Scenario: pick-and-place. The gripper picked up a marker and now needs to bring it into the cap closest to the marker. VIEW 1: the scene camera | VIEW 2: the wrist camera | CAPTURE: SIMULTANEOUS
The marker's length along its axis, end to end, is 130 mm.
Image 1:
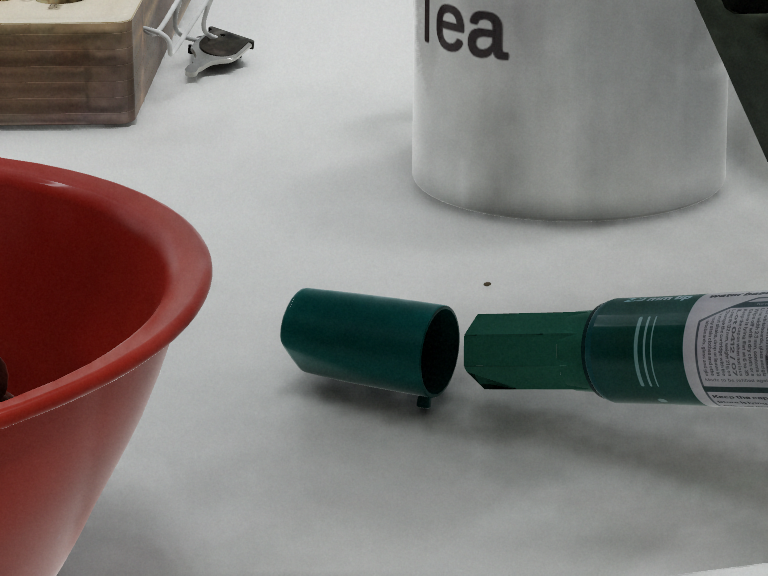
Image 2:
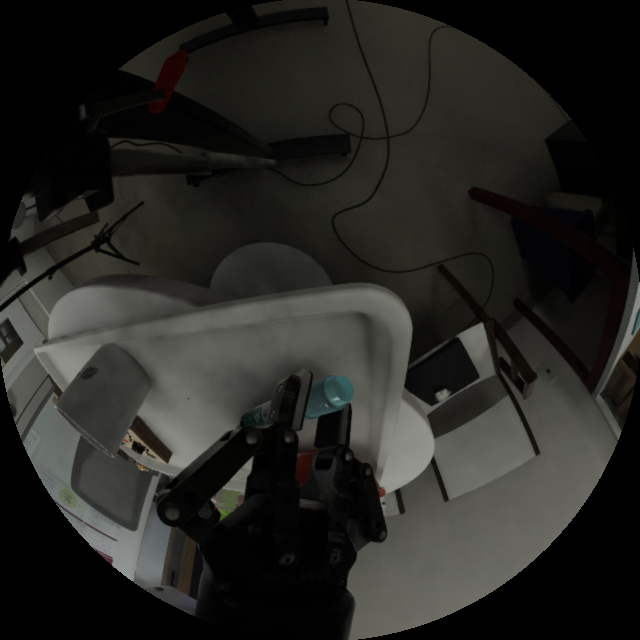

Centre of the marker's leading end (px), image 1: (486, 351)
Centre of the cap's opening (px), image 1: (439, 351)
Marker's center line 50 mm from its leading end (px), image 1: (707, 349)
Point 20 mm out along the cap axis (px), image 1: (533, 367)
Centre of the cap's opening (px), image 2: (248, 424)
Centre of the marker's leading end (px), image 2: (247, 420)
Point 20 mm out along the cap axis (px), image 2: (254, 417)
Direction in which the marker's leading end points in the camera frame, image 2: [-0.65, 0.47, 0.60]
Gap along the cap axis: 8.4 mm
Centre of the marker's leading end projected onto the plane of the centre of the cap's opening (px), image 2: (245, 423)
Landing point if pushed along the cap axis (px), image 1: (447, 345)
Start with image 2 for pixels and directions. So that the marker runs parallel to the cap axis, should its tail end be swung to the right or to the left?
Left
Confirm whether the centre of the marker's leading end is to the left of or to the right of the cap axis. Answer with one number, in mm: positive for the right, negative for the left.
-3.6
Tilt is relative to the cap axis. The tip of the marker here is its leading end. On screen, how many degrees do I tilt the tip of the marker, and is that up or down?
13°, down
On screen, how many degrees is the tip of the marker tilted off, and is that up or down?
13°, up
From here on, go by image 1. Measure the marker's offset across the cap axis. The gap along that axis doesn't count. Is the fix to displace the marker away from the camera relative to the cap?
No
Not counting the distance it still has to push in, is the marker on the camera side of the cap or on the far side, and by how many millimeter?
On the far side, 3.3 mm.
